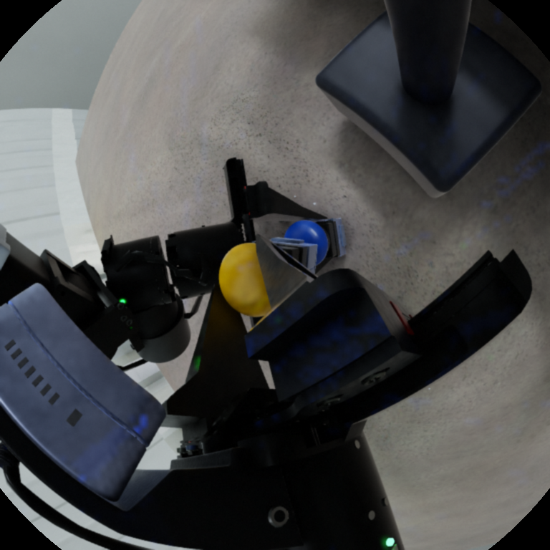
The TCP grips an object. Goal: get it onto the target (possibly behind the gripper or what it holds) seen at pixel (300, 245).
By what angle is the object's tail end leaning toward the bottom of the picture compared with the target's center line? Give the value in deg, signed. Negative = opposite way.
-1

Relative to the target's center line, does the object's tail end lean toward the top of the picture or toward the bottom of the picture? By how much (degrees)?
up, 1 degree

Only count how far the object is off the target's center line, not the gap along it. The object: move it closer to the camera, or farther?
Closer

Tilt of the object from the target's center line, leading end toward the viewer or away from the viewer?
away
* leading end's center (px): (291, 265)
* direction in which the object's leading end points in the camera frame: [0.43, -0.18, 0.89]
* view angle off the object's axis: 23 degrees
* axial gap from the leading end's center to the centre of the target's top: 16 mm
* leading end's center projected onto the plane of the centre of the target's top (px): (300, 261)
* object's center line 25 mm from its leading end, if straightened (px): (274, 272)
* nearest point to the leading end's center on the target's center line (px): (291, 248)
